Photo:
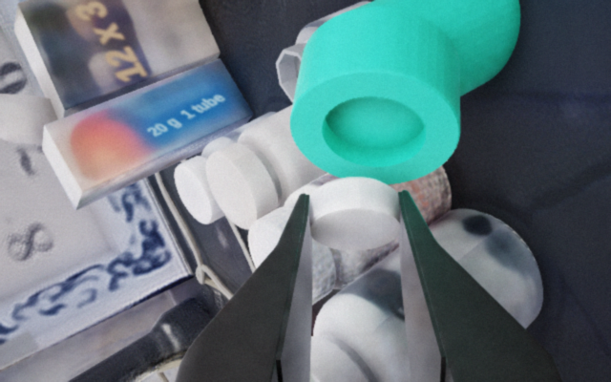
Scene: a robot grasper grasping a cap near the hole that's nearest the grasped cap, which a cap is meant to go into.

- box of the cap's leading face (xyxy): [307, 173, 398, 220]
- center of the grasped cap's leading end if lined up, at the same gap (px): (370, 164)
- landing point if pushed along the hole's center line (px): (356, 168)

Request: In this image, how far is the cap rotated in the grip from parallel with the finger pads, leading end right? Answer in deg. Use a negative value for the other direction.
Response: 0

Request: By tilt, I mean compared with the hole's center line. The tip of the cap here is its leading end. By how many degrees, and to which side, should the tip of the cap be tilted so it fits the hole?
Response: 8° to the right

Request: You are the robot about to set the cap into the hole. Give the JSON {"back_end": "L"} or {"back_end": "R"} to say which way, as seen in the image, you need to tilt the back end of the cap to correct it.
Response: {"back_end": "L"}
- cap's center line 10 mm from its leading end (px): (354, 228)
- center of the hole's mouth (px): (373, 133)
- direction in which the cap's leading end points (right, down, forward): [0.00, -0.86, 0.51]

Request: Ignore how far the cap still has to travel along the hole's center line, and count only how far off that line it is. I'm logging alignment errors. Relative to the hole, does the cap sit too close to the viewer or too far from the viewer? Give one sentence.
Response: It sits too far from the viewer.

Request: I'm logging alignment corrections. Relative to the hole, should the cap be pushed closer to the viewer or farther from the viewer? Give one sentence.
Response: It should be pushed closer to the viewer.
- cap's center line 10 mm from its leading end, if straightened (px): (350, 226)
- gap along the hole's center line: 11.4 mm

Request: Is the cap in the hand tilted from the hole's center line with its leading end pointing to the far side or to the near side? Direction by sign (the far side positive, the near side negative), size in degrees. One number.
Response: -6
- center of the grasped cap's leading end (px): (353, 198)
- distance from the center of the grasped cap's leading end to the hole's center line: 16.9 mm
